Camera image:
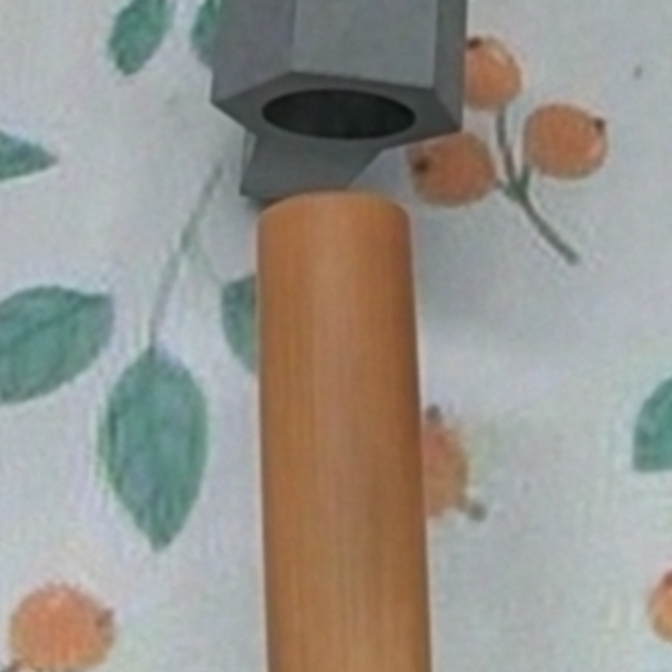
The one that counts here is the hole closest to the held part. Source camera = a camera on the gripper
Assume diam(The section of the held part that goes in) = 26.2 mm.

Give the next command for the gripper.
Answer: Swing the held part's back end 5° to the left and 8° away from the viewer, pivoting on its leading end. Shift the held part 11.7 mm away from the viewer. Then guide it straight in.
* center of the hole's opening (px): [338, 116]
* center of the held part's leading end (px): [333, 218]
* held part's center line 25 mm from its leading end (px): [337, 364]
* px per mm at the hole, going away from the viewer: 1.8
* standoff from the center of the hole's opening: 22.3 mm
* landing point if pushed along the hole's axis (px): [341, 93]
